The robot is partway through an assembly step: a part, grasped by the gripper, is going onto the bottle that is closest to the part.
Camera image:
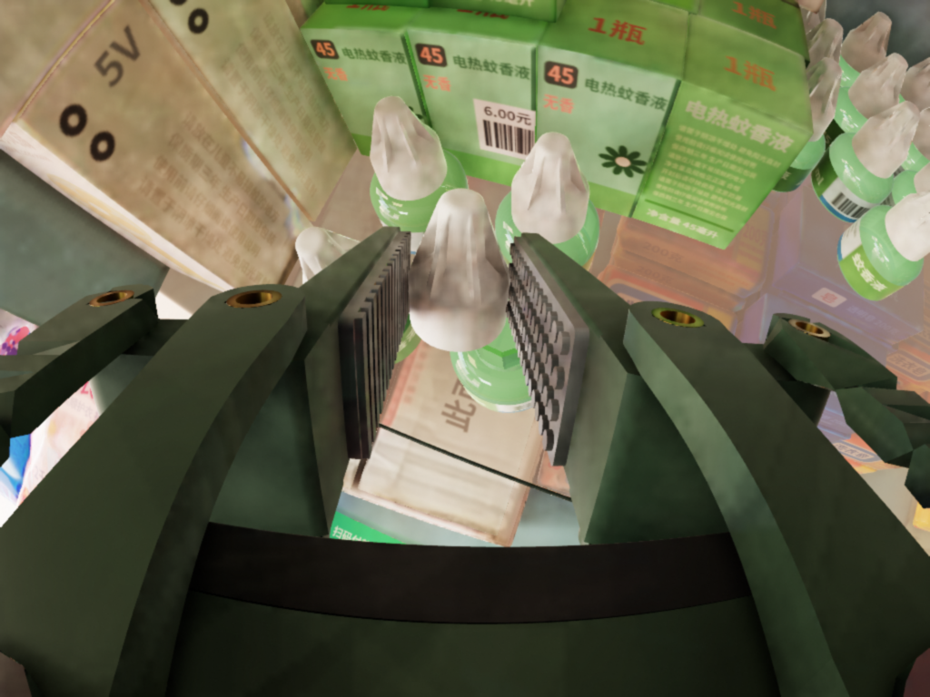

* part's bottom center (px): (458, 313)
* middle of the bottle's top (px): (504, 321)
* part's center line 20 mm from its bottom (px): (459, 261)
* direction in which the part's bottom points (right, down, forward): [-0.03, 0.60, 0.80]
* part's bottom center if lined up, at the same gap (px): (504, 313)
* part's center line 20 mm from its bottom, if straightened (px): (447, 286)
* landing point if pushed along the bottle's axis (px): (460, 321)
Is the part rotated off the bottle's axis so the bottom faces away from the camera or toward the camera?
toward
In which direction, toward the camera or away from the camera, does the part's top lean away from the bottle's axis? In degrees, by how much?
20 deg away
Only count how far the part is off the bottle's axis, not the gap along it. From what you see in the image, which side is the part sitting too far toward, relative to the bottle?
The left
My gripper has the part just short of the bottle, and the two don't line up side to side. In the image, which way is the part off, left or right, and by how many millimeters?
Left, 12.4 mm
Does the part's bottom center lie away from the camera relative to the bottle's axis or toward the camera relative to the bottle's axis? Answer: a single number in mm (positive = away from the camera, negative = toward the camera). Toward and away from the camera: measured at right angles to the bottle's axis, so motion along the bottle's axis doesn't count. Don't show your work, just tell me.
3.2
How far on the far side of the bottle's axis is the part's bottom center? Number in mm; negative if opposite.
3.2
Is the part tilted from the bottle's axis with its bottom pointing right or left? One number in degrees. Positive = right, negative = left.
-12
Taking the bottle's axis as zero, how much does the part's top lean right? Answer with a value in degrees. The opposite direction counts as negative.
12
